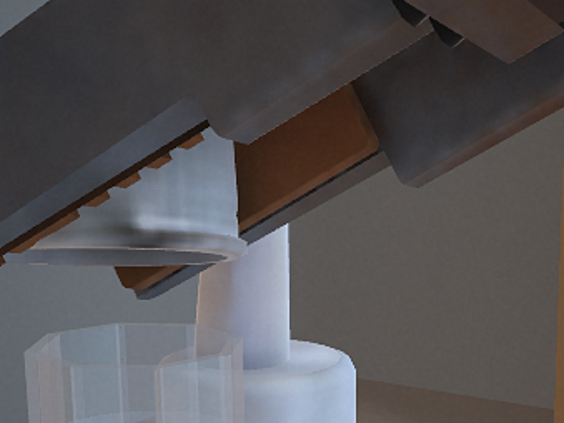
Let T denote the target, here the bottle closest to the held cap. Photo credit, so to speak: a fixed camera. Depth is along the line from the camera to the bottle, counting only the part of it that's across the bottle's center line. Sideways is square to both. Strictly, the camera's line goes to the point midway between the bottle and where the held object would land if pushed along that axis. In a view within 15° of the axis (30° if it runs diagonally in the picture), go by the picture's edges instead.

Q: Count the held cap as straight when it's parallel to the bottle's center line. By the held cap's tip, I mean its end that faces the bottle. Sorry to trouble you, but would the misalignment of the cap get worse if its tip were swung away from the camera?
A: No
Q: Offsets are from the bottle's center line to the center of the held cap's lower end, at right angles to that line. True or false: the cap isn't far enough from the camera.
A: True
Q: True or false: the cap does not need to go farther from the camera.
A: False
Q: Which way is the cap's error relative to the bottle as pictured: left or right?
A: Left
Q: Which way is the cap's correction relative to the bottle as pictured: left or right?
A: Right
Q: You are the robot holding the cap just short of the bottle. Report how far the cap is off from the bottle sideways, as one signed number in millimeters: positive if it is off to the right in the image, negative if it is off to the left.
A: -2.6 mm
